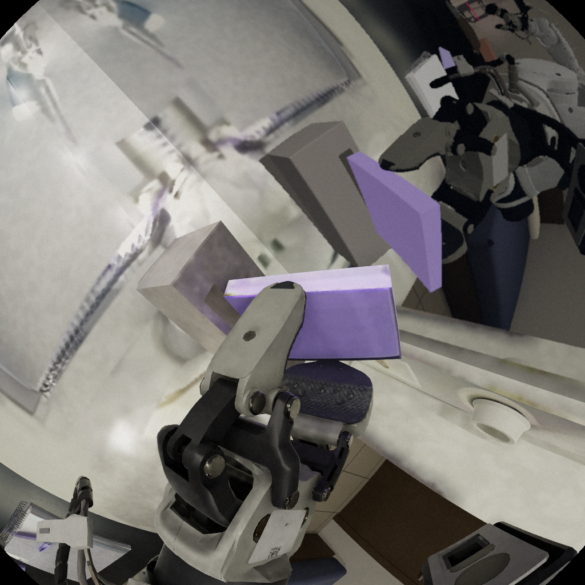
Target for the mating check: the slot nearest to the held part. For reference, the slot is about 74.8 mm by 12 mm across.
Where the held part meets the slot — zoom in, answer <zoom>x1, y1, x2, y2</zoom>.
<zoom>130, 180, 470, 520</zoom>
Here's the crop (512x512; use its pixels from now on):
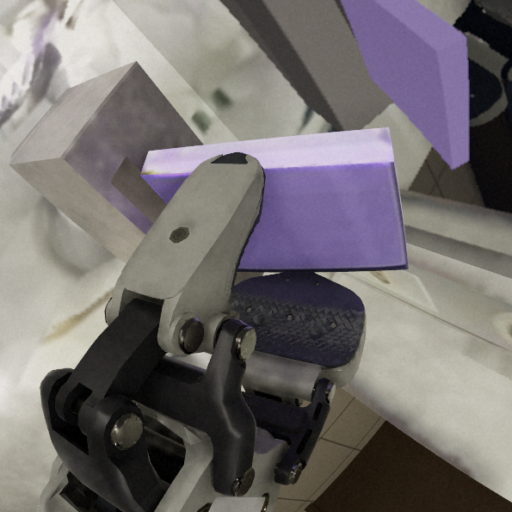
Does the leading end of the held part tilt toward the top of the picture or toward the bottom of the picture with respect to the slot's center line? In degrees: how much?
Down, 5°
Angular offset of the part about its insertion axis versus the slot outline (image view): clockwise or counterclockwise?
counterclockwise
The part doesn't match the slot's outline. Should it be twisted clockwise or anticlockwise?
clockwise
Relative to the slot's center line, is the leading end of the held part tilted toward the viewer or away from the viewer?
Toward
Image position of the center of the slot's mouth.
(178, 227)
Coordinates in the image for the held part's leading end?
(194, 220)
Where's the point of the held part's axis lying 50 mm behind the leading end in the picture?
(319, 216)
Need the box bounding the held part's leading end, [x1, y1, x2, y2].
[141, 151, 233, 268]
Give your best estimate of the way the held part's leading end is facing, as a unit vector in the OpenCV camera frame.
[-0.90, 0.08, 0.43]
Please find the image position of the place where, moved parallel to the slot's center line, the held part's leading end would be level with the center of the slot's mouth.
(180, 219)
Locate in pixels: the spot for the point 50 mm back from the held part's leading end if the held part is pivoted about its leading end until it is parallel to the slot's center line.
(306, 227)
